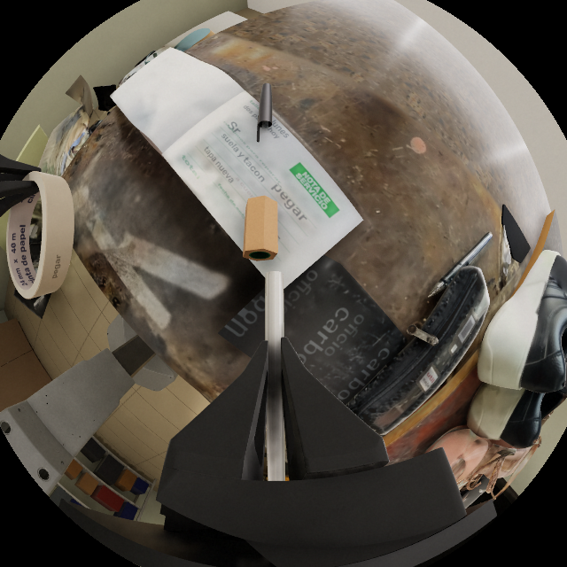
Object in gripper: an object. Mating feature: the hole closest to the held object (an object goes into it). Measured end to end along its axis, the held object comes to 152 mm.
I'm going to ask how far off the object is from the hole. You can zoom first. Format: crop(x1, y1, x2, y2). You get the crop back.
crop(230, 250, 350, 370)
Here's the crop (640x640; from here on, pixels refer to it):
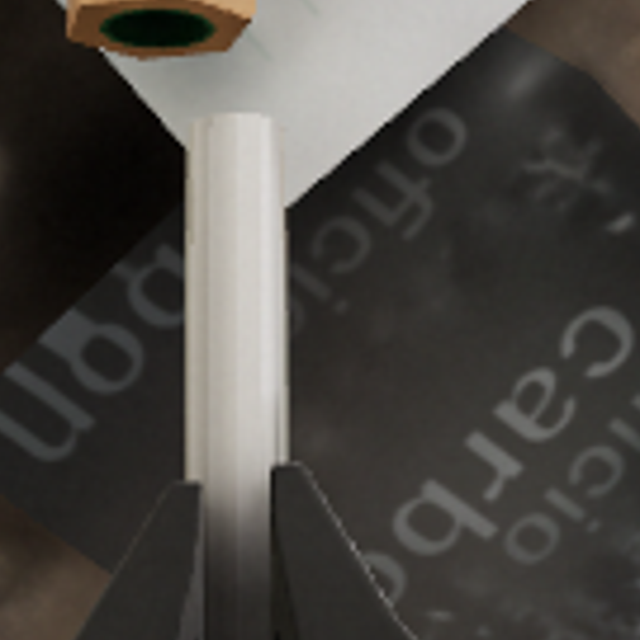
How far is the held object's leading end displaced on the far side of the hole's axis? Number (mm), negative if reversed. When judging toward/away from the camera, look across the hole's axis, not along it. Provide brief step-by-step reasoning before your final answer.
Leading end at (236, 127), hole at (157, 29)
Gap along the axis ≈ 11.9 mm
Pushed straight in, it lands at (236, 22)
Its miss has a component of 7.9 px toward the camera
Scale that way ≈ 3.24 px/mm
Offset = 7.9 / 3.24 = 2.4 mm
=> -2.4
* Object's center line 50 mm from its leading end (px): (237, 610)
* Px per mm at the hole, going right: 9.1
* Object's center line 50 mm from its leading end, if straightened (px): (241, 610)
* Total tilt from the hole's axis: 1°
